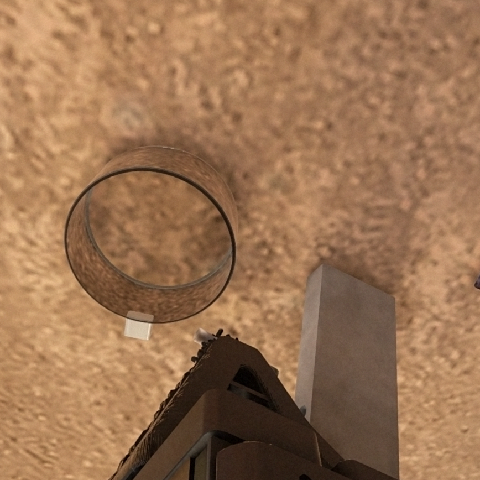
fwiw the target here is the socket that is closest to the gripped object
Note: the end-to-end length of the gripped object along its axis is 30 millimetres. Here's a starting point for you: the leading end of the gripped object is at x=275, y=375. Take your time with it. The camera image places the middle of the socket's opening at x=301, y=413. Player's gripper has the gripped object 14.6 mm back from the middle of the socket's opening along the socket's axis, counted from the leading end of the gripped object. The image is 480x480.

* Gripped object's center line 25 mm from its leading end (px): x=209, y=341
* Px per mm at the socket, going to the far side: 1.5
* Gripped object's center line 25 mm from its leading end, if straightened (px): x=207, y=347
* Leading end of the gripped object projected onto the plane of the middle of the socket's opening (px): x=313, y=391
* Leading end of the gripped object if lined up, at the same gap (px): x=264, y=398
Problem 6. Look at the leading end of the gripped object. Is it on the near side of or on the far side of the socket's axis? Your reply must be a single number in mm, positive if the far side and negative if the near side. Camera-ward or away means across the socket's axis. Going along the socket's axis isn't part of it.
-2.3
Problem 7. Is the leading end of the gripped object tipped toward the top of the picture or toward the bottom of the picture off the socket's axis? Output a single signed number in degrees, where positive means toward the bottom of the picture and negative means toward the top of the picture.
+5
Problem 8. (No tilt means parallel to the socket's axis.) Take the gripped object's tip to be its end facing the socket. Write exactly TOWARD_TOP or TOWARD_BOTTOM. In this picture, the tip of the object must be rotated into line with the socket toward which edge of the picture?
TOWARD_TOP
